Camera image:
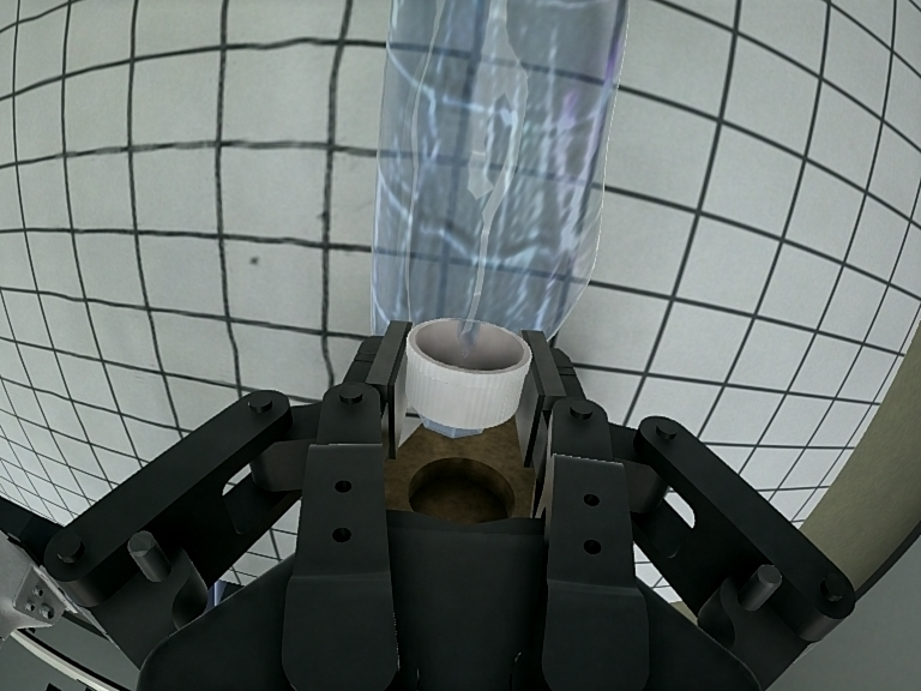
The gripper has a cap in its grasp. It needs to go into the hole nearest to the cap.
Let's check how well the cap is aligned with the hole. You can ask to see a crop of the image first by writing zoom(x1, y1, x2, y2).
zoom(300, 270, 630, 600)
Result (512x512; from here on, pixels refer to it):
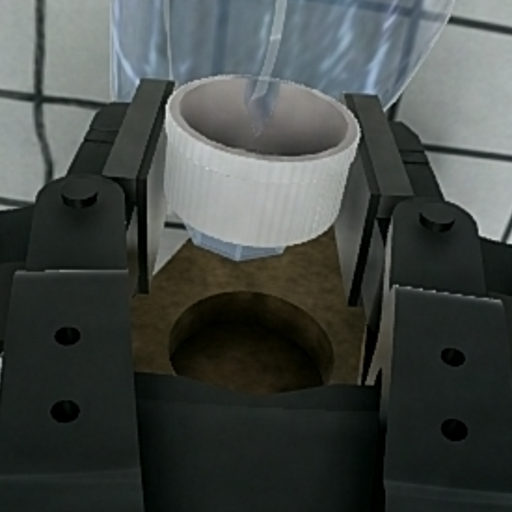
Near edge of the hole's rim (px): [240, 415]
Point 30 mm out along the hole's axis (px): [277, 229]
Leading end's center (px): [251, 197]
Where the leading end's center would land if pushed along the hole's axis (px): [232, 309]
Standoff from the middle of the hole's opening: 28.5 mm
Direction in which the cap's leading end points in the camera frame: [-0.13, 0.89, 0.43]
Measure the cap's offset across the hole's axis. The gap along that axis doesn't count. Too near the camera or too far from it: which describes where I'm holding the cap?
Too far from it.
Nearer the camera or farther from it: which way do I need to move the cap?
Nearer the camera.
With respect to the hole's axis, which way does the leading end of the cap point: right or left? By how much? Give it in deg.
Right, 1°
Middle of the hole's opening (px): [252, 349]
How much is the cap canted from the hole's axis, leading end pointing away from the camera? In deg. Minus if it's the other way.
-4
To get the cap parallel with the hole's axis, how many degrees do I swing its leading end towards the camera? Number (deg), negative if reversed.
-4
